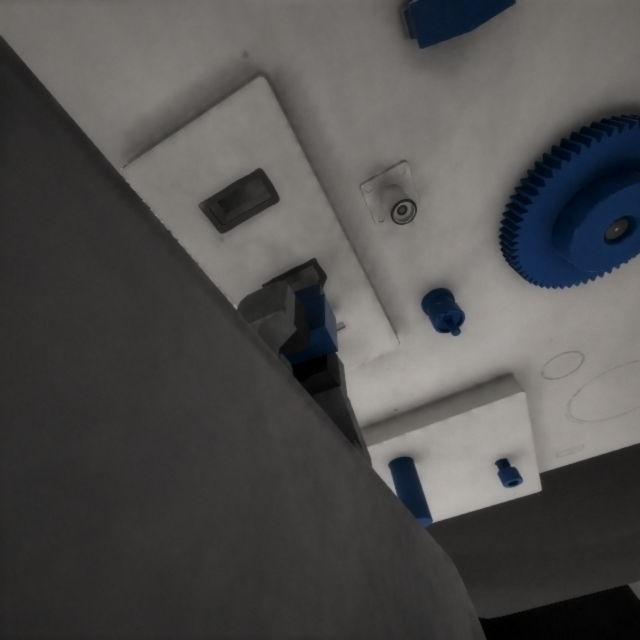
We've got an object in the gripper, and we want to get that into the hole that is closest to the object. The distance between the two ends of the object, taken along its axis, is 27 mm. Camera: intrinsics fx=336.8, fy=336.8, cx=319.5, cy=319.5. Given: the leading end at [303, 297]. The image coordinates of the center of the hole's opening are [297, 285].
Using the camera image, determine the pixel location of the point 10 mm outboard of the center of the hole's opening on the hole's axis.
[298, 300]

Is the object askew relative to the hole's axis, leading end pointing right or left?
right

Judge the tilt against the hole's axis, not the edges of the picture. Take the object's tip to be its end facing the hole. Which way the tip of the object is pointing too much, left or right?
It points too much to the right.

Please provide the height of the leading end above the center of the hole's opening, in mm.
4.7

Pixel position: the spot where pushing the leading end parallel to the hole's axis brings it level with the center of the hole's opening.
[302, 290]

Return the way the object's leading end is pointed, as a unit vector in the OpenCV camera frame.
[-0.02, -0.65, 0.76]

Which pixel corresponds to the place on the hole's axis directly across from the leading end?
[297, 292]

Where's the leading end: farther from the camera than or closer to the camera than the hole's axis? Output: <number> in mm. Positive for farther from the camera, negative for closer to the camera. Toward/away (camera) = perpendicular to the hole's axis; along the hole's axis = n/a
2.7

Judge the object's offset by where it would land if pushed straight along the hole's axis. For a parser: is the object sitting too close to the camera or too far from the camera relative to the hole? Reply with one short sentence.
It is too far from the camera.

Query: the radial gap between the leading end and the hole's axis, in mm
3.3
